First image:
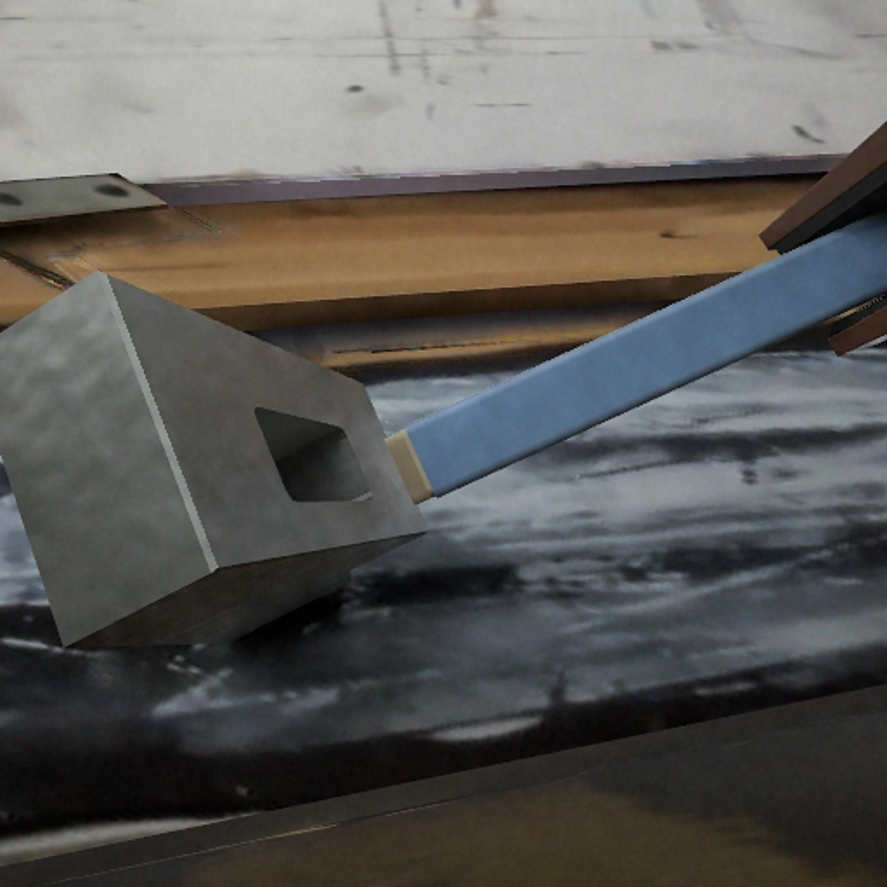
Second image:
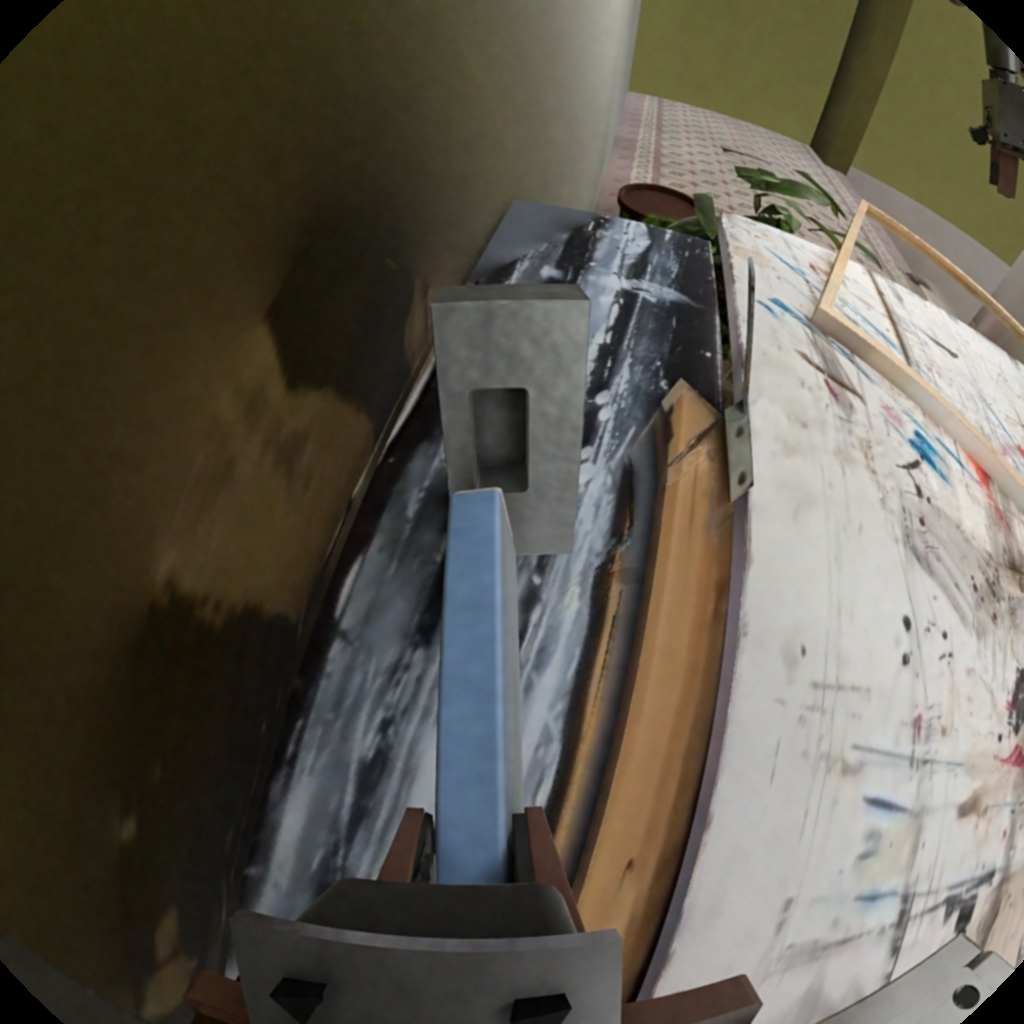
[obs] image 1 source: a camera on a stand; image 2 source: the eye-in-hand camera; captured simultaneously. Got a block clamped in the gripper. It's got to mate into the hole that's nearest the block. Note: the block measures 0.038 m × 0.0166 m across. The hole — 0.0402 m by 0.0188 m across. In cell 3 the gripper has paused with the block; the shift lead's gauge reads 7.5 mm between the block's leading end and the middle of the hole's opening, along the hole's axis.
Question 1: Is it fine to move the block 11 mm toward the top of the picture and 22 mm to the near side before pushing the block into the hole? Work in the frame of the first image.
Not yet. Tilt the block's back end 3 degrees toward the top of the picture and 13 degrees to the near side, pivoting on its leading end. Twist it 7 degrees clockwise, as seen from its back end. Then make that move, and slide it straight in.

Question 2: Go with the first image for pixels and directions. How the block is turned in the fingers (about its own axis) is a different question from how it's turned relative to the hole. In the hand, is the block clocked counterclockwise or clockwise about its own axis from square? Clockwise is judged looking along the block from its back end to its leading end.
counterclockwise
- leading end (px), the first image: [403, 473]
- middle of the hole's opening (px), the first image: [321, 459]
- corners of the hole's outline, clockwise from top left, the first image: [250, 405], [343, 427], [375, 500], [290, 502]
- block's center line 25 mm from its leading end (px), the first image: [500, 429]
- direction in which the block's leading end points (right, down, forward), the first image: [-0.91, 0.41, -0.03]
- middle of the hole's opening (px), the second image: [500, 443]
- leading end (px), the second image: [485, 515]
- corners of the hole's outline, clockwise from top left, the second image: [468, 389], [529, 387], [528, 492], [475, 493]
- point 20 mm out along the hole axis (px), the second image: [500, 478]
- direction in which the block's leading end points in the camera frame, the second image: [-0.02, -0.79, 0.61]
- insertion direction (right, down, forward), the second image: [-0.02, -0.63, 0.78]
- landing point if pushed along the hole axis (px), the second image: [485, 502]
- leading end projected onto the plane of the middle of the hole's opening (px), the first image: [375, 487]

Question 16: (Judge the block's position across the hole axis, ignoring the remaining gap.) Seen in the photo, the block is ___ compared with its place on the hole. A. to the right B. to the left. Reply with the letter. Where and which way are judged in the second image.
B
